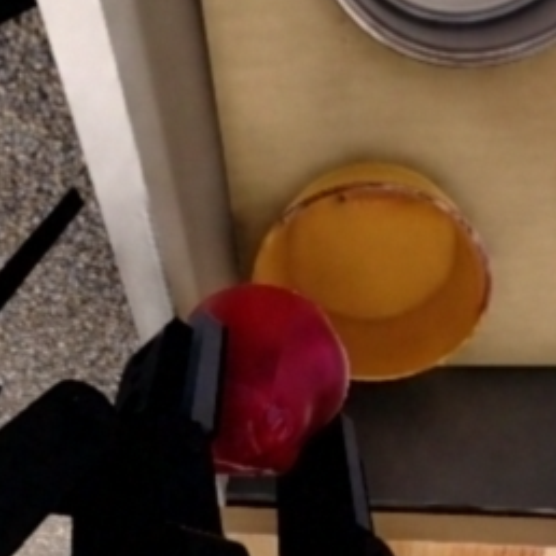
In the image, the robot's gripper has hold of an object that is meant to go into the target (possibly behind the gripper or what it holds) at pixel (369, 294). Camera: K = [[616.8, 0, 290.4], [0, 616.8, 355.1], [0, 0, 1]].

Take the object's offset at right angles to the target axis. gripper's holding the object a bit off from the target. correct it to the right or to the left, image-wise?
to the right
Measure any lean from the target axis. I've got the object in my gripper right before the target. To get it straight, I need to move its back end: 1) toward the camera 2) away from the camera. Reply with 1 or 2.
2
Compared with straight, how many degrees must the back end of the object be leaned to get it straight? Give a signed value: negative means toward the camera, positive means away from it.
+5.2°
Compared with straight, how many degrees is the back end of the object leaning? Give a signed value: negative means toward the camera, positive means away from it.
-5.2°
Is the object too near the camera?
Yes
